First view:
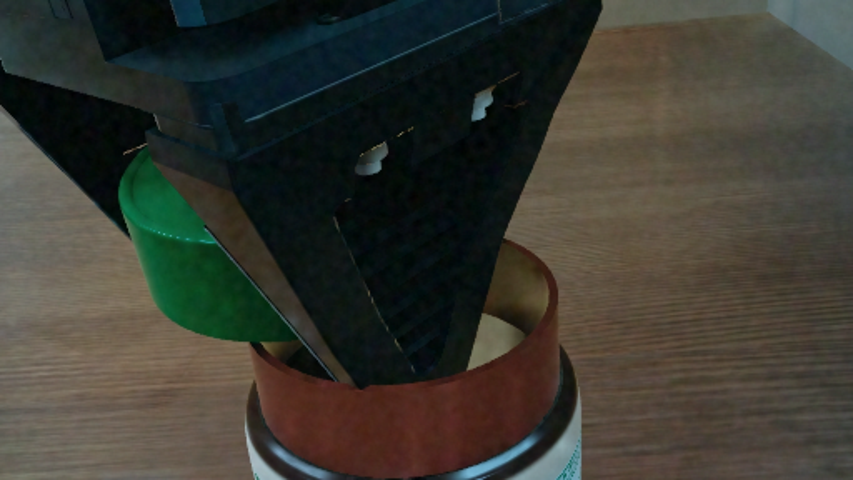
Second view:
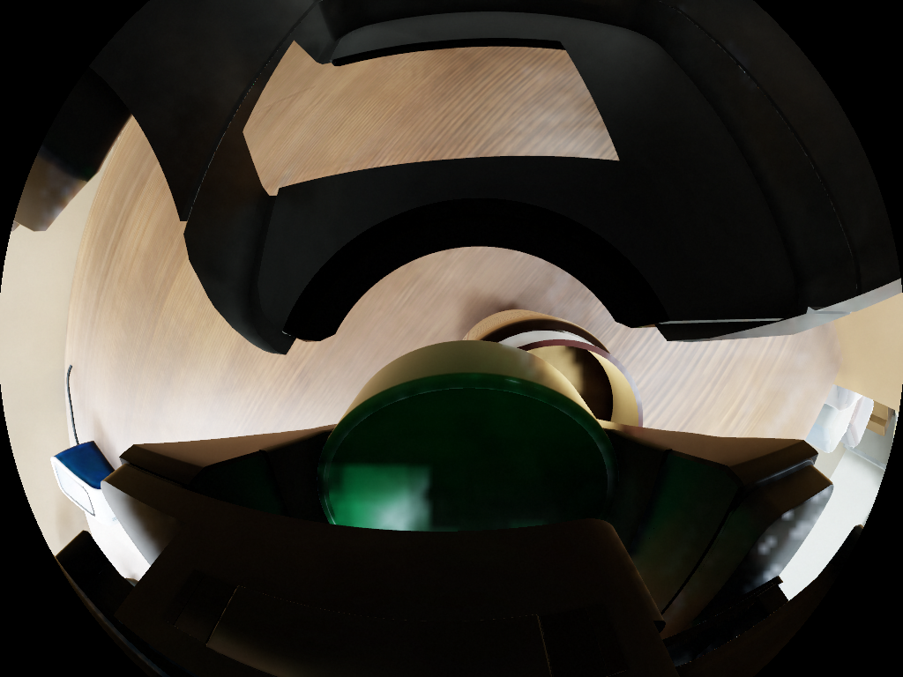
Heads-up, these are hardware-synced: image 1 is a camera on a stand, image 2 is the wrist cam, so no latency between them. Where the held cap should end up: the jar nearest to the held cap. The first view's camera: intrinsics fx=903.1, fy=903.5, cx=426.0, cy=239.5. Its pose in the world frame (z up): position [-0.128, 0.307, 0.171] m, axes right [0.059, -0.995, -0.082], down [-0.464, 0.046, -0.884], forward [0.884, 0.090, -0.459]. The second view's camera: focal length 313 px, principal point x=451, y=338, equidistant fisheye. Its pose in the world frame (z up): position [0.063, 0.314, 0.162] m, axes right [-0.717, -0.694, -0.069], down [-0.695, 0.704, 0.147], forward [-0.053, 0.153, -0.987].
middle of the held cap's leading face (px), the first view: x=314, y=237
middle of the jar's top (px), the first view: x=401, y=295
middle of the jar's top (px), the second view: x=551, y=442
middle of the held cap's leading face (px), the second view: x=467, y=463
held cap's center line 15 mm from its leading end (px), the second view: x=467, y=502
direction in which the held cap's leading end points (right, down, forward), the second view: [0.05, -0.24, 0.97]
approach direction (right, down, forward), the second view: [0.07, -0.15, 0.99]
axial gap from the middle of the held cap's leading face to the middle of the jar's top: 5.8 mm
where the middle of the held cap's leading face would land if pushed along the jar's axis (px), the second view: x=468, y=452
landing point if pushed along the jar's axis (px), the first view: x=318, y=262
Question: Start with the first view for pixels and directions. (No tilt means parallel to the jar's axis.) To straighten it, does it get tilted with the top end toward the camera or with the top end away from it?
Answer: Top away
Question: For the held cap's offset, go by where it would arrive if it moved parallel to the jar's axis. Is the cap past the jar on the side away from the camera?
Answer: Yes
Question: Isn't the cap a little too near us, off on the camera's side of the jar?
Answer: No
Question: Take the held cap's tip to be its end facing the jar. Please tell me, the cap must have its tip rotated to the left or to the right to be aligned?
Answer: To the left.
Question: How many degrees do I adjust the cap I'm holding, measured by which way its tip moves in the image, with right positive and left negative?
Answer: -4.1°
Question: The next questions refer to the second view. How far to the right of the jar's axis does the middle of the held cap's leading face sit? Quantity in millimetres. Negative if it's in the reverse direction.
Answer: -23.3
